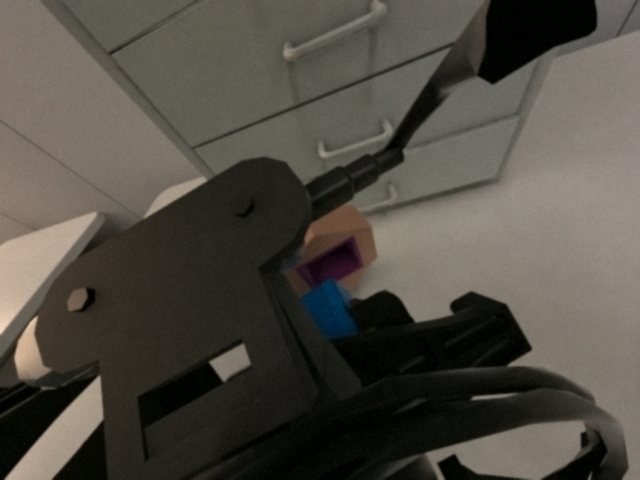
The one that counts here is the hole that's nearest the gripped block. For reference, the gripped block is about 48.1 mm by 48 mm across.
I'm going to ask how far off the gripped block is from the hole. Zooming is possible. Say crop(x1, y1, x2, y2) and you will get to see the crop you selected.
crop(220, 170, 410, 360)
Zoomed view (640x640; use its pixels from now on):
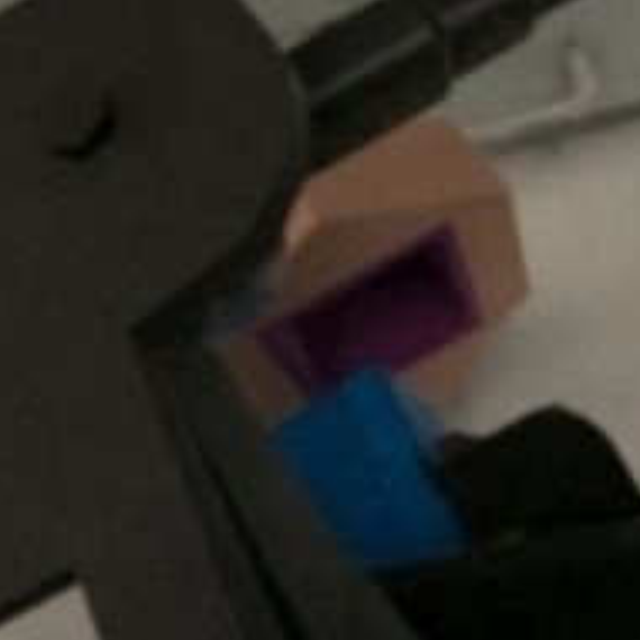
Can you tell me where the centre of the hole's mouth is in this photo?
[380, 329]
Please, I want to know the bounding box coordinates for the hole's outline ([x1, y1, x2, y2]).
[269, 235, 472, 406]
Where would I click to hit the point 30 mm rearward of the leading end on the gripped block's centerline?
[380, 546]
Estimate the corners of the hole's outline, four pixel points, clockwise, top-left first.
[269, 333], [439, 235], [472, 325], [332, 406]
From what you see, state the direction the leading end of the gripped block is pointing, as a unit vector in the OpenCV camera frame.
[-0.40, -0.72, 0.57]
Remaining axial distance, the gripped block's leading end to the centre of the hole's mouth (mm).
19.3 mm
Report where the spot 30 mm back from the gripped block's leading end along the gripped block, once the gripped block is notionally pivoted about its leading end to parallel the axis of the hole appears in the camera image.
[379, 543]
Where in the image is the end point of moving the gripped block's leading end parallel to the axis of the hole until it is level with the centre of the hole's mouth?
[303, 376]
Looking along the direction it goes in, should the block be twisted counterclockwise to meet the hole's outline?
No.
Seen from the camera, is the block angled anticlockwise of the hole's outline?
Yes
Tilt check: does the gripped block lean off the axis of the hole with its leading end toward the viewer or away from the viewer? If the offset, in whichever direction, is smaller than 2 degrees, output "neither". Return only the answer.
Toward
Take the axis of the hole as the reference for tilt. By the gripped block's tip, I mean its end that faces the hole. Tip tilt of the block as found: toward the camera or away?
As found, the tip is tilted 5° toward the camera.
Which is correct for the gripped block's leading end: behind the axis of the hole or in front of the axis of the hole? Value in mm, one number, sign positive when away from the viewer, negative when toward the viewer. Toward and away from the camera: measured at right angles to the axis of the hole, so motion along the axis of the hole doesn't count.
3.3
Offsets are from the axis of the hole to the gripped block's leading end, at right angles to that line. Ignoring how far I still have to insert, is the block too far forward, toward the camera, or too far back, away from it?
It's too far back.
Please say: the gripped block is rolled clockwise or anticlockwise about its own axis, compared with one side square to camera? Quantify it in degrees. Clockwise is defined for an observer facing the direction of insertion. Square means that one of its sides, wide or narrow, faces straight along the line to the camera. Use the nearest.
Anticlockwise, 17 degrees
